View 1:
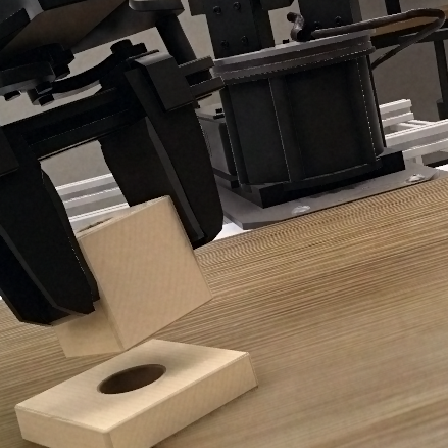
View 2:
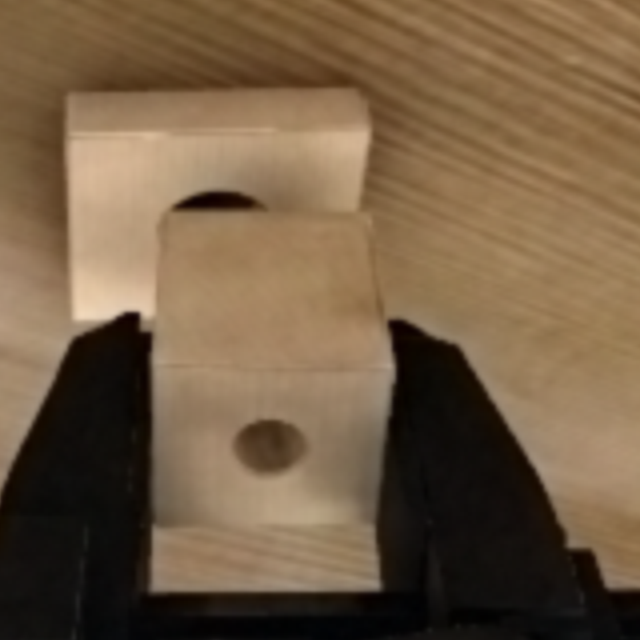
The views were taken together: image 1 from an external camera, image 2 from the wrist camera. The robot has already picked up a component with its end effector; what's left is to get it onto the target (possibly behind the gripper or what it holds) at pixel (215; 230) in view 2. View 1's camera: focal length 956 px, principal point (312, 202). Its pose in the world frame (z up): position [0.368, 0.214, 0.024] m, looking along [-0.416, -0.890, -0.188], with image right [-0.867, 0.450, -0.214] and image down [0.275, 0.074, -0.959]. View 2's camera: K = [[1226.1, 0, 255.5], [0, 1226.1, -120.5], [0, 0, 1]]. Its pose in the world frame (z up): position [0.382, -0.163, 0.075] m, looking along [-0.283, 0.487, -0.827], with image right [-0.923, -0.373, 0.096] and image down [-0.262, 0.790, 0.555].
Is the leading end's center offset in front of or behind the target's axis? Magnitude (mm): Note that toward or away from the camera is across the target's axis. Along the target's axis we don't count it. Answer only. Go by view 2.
1 mm behind
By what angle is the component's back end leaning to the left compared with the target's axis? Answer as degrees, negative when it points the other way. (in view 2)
4
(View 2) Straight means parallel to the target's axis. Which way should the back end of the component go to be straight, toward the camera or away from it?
Away from the camera, by 9°.
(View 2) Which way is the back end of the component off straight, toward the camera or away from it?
Toward the camera, by 9°.
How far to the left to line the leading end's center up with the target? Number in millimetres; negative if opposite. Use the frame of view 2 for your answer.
6
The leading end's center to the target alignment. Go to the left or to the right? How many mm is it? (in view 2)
6 mm left
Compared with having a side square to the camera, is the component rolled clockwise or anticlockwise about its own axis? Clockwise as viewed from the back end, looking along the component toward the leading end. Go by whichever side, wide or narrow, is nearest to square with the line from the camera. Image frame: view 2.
clockwise
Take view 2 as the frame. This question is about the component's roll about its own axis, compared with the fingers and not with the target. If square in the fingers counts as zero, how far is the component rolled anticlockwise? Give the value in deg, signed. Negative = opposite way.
0
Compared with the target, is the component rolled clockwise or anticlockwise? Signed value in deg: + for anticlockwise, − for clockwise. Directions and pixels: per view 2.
1
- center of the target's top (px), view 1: (131, 378)
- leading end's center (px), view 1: (140, 328)
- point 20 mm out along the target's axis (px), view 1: (112, 305)
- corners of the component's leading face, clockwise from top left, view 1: (65, 359), (154, 308), (216, 297), (124, 352)
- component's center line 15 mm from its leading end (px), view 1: (117, 276)
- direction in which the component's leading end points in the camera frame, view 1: [0.38, 0.92, 0.13]
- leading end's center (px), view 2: (263, 286)
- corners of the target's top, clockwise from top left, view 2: (63, 135), (374, 127), (345, 311), (70, 323)
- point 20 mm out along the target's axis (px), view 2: (224, 339)
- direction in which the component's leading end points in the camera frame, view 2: [-0.02, -0.42, 0.91]
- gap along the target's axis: 11 mm
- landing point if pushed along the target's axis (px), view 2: (255, 228)
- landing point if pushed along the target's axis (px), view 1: (151, 368)
